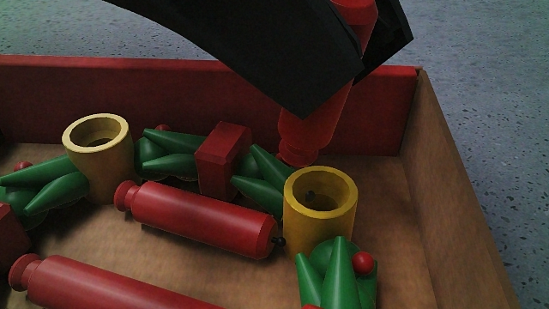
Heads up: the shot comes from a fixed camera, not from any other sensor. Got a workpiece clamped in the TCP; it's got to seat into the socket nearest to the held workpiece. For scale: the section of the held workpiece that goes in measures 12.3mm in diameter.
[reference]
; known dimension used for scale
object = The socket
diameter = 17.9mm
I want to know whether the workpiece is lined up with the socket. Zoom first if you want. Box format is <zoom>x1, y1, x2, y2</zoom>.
<zoom>220, 60, 400, 240</zoom>
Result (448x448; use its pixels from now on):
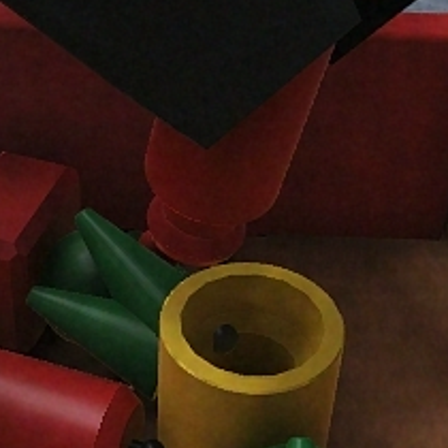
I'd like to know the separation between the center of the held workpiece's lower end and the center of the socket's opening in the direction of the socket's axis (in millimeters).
14 mm
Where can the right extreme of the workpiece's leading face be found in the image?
(241,242)
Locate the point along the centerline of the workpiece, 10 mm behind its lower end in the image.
(211,175)
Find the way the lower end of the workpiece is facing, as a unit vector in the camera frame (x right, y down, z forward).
[-0.17, 0.67, 0.73]
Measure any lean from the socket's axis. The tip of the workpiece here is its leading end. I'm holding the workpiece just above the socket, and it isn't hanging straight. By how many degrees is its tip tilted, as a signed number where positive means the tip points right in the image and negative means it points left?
-10.6°
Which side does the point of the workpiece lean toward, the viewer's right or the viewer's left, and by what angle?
The viewer's left, 10.6°
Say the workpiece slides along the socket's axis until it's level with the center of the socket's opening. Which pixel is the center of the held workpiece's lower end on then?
(189,312)
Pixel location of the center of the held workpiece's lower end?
(193,232)
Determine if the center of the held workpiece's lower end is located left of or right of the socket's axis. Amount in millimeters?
left, 8 mm
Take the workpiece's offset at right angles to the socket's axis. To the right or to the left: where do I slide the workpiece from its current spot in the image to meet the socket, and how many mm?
To the right, 8 mm
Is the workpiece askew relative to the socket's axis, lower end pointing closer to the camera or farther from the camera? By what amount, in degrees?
farther, 5.9°
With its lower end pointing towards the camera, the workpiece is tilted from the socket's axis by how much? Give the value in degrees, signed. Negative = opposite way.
-5.9
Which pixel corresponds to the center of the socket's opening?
(252,322)
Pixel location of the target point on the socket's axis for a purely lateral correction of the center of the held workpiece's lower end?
(259,242)
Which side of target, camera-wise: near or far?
Far.
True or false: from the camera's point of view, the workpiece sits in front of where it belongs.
False
